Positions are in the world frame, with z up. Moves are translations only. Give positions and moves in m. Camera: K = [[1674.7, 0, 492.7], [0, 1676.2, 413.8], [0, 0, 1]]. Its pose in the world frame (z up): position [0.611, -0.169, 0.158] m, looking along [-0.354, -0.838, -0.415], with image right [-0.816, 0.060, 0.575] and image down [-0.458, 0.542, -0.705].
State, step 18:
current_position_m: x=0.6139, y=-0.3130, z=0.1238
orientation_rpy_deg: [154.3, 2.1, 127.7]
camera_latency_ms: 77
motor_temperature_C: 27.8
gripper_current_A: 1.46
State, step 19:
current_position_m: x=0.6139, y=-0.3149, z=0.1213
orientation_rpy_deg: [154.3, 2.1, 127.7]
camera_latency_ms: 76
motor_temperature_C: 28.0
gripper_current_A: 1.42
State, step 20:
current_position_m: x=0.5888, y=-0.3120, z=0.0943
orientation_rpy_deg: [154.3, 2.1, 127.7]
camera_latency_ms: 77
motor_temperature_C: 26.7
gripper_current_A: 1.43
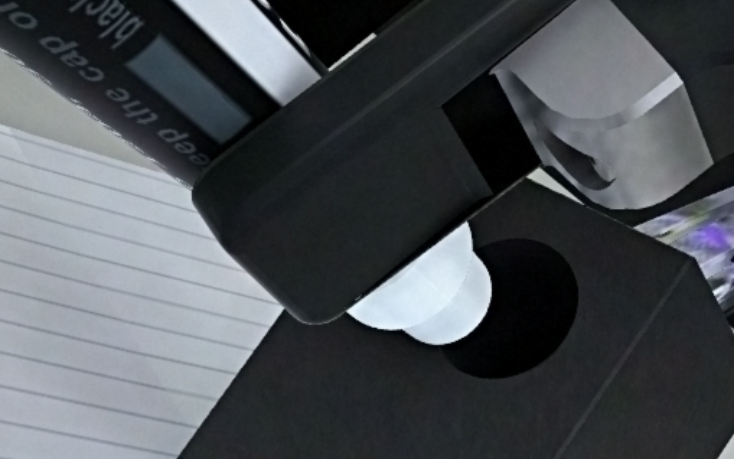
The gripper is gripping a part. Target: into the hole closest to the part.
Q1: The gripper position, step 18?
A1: x=0.6139, y=-0.3130, z=0.1238
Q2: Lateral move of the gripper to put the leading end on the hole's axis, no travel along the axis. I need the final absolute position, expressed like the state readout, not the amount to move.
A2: x=0.5871, y=-0.3132, z=0.0986
